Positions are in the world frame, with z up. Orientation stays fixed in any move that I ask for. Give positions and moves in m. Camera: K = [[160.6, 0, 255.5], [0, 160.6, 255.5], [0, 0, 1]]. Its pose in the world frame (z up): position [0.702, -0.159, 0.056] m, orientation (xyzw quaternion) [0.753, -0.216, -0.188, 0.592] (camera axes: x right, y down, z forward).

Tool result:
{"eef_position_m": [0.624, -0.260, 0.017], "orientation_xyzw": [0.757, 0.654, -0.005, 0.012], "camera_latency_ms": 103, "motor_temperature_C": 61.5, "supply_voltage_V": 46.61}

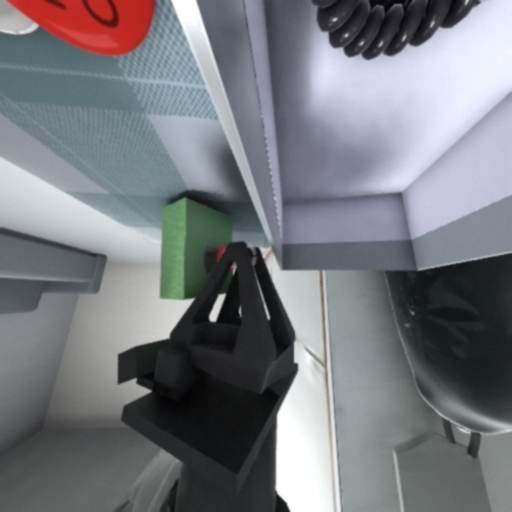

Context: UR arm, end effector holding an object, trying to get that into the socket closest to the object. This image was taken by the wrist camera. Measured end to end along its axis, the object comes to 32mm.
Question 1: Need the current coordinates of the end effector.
[0.624, -0.260, 0.017]
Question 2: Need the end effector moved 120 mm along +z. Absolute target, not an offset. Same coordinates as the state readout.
[0.624, -0.260, 0.137]
